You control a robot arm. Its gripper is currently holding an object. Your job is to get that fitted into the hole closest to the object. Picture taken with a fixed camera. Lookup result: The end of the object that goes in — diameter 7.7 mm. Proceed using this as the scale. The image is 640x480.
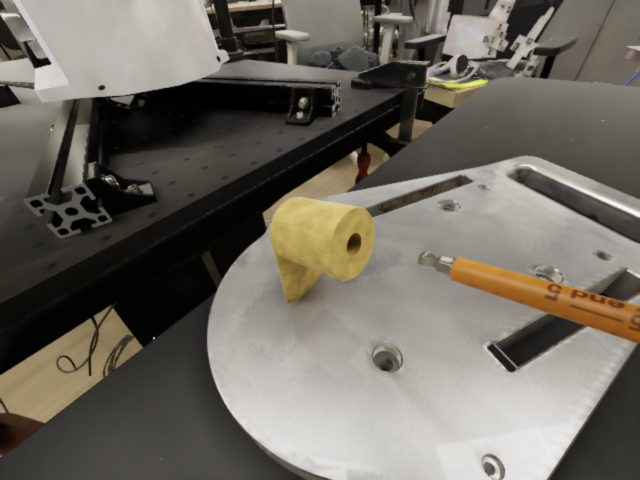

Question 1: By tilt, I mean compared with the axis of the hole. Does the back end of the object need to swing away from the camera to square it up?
Yes
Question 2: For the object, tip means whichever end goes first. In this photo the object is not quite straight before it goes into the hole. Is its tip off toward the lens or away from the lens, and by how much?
Away from the lens, 5°
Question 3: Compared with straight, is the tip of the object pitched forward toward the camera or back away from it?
The tip is pitched back away from the camera.
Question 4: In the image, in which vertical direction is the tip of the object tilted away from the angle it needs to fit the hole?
Up
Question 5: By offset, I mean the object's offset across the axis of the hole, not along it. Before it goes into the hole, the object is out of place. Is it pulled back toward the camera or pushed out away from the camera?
Pushed out
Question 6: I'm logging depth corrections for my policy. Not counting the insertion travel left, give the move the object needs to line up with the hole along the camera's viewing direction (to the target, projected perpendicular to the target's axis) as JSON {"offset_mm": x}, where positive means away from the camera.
{"offset_mm": -9.0}
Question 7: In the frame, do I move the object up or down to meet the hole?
down
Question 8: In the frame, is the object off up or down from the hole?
up
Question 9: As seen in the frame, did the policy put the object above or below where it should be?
Above
